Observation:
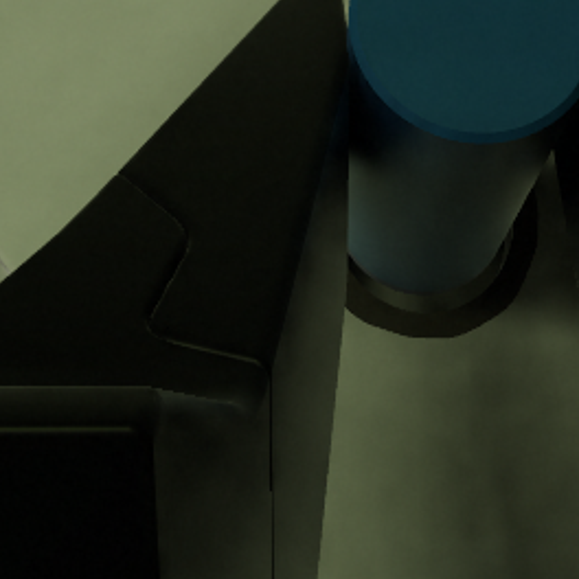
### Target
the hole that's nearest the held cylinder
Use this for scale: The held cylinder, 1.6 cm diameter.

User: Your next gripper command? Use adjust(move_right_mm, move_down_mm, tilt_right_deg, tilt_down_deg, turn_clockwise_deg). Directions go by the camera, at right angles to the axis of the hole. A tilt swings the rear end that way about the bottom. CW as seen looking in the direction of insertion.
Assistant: adjust(0.6, 0.3, -1, 3, 0)
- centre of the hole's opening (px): [423, 218]
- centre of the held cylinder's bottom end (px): [419, 206]
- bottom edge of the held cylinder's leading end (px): [423, 296]

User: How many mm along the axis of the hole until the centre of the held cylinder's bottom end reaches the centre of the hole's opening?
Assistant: Can't tell exactly when looking along the axis: roughly 0 to 9 mm. A look from the side would help.
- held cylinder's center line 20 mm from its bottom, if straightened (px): [432, 160]
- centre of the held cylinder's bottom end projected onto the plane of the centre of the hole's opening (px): [417, 215]
